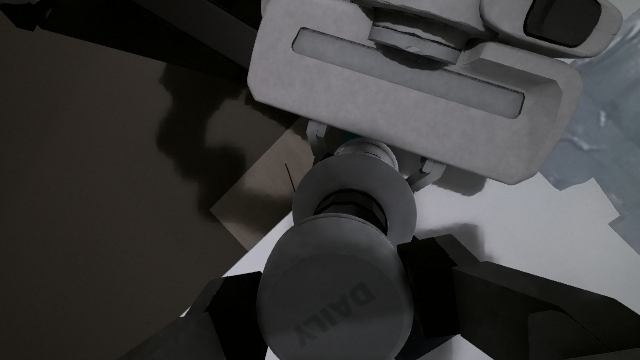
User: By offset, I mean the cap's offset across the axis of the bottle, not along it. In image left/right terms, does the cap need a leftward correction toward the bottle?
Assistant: No
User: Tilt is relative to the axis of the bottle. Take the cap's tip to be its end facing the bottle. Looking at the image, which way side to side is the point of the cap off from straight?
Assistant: Left
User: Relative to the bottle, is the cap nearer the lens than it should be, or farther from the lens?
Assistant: Nearer
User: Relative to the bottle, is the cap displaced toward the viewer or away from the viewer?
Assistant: Toward the viewer
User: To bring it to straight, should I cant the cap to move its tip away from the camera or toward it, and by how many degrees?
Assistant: Tip toward the camera, 4.4°
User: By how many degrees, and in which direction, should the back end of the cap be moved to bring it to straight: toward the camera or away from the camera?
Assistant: 4.4°, away from the camera
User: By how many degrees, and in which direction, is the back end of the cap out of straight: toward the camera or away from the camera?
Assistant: 4.4°, toward the camera
